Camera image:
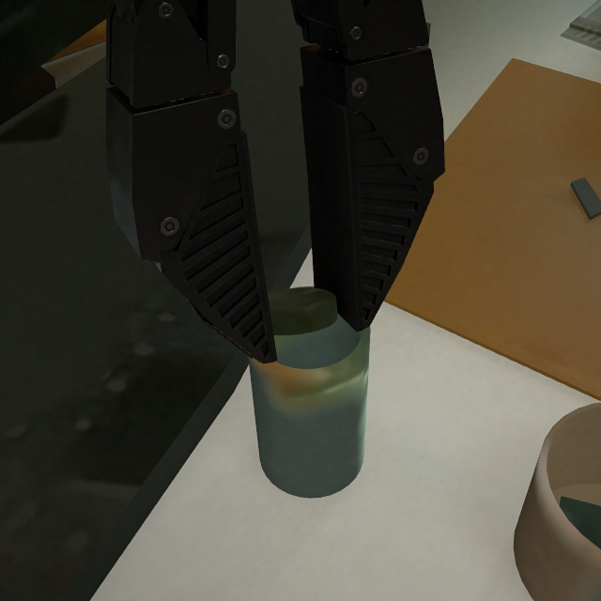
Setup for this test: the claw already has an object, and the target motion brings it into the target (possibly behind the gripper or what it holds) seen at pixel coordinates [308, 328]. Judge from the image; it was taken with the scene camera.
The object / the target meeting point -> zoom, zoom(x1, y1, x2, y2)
zoom(150, 170, 420, 440)
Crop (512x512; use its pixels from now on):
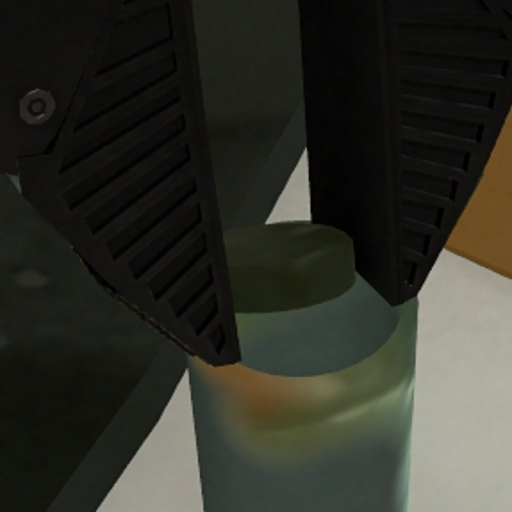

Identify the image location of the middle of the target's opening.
[299, 299]

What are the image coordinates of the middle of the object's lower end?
[272, 287]

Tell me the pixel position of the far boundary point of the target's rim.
[296, 228]

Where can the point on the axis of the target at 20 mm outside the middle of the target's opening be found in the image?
[296, 207]

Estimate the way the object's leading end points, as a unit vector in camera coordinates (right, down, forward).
[0.09, 0.96, 0.27]

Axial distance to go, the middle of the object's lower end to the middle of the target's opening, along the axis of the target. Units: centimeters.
0.7 cm

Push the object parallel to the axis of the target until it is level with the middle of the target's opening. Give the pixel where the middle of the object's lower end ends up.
[273, 319]

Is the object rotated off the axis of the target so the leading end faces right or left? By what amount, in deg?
3.0° right

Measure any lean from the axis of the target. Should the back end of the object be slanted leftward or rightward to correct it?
It should be slanted rightward.

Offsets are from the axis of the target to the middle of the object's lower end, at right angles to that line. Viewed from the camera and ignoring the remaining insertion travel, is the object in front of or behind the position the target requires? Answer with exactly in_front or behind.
in_front

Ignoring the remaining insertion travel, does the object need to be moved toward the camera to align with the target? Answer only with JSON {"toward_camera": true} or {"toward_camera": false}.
{"toward_camera": false}

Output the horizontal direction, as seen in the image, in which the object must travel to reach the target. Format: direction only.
right

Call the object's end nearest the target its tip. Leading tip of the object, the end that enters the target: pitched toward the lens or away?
Toward the lens

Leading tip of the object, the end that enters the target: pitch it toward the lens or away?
Away
